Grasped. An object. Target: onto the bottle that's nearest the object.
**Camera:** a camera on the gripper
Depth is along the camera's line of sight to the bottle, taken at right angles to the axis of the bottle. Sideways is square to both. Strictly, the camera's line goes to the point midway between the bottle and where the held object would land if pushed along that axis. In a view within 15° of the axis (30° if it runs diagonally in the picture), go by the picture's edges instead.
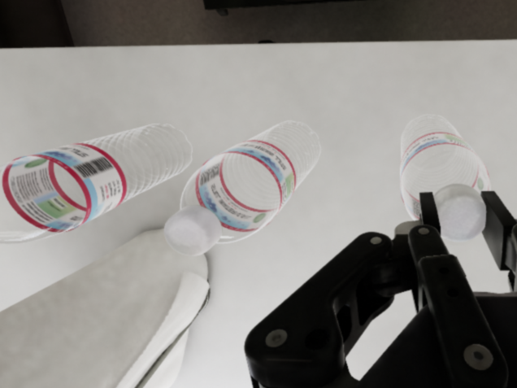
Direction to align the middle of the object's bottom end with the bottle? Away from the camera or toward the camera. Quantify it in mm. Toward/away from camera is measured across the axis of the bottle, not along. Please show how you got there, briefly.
Leading end at (456, 208), bottle at (458, 228)
Gap along the axis ≈ 1.7 mm
Pushed straight on, it lands at (455, 206)
Its miss has a component of 21.4 px toward the camera
Scale that way ≈ 1.65 px/mm
Offset = 21.4 / 1.65 = 13.0 mm
So: away, 13.0 mm
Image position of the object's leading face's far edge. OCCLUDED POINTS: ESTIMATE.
(464, 230)
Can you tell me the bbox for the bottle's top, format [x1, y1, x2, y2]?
[438, 209, 479, 246]
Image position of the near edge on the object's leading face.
(447, 184)
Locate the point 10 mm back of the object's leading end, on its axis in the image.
(459, 217)
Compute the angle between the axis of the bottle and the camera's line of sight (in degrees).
32°
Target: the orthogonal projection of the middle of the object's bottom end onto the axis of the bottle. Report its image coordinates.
(459, 229)
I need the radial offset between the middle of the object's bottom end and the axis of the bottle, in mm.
13.2 mm
